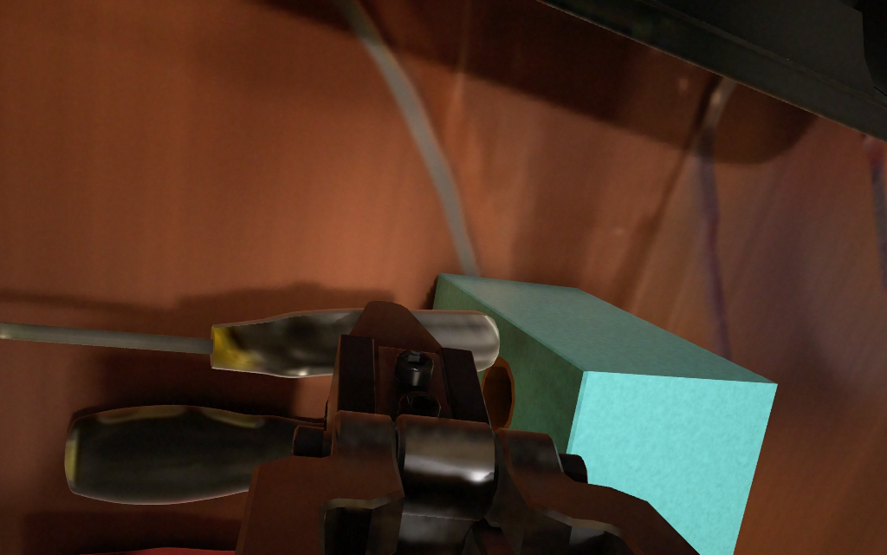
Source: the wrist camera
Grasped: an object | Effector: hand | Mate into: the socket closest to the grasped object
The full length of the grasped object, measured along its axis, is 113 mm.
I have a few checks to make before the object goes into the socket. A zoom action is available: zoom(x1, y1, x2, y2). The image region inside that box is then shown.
zoom(210, 130, 610, 530)
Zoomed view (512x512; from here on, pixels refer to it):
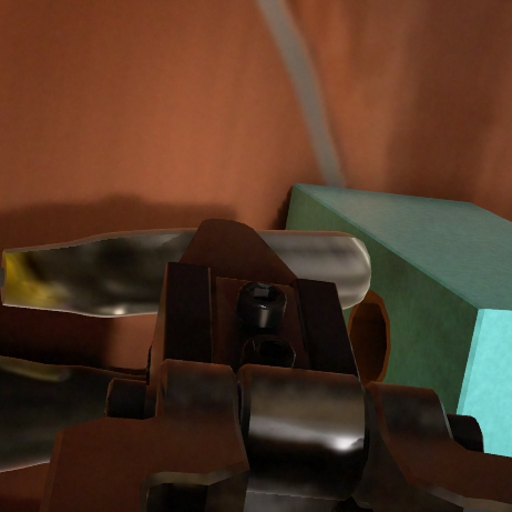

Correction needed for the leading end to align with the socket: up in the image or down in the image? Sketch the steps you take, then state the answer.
Leading end at [360, 271], socket at [367, 342]
Gap along the axis ≈ 7.1 mm
Pushed straight in, it lands at [399, 274]
Its miss has a component of 70.7 px up in the image
Scale that way ≈ 6.0 px/mm
Offset = 70.7 / 6.0 = 11.8 mm
Answer: down

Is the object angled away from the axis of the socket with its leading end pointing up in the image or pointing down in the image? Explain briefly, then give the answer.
Leading end at [360, 271]
50 mm back along its center line: [43, 267]
If it were straight, that would be at [43, 246]
The difference has a component of 21.7 px down in the image
At about 7.08 px/mm, that's 21.7 / 7.08 = 3.1 mm
Its tail end leans asin(3.1 / 50) = 4° that way, so its leading end points up in the image
Answer: up

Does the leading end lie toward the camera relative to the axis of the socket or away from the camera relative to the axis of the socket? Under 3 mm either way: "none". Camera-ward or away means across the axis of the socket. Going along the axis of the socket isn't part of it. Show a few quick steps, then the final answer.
Leading end at [360, 271], socket at [367, 342]
Gap along the axis ≈ 7.1 mm
Pushed straight in, it lands at [399, 274]
Its miss has a component of 28.9 px toward the camera
Scale that way ≈ 2.66 px/mm
Offset = 28.9 / 2.66 = 10.9 mm
Answer: toward

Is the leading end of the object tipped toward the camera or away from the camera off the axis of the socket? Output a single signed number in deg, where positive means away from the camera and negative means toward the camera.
1

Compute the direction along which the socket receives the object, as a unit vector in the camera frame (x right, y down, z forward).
[0.93, 0.10, 0.36]

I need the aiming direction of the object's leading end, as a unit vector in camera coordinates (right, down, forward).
[0.92, 0.04, 0.39]

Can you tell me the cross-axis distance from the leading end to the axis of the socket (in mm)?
16.0 mm
